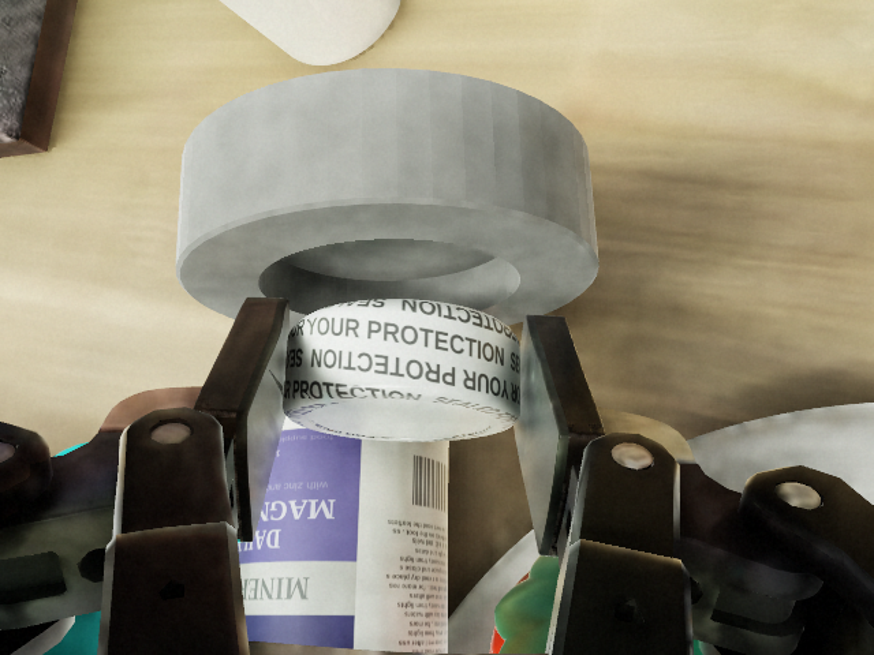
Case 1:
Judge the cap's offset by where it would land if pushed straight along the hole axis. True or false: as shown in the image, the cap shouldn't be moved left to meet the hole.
False
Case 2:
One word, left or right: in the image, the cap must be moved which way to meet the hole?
left
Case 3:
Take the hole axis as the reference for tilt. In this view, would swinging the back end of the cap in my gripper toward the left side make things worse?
Yes
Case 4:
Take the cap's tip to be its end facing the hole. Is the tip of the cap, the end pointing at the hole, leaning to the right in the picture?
Yes
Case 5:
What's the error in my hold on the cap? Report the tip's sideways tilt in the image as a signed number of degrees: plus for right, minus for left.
3.0°
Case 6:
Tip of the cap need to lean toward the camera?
Yes
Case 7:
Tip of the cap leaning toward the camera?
No
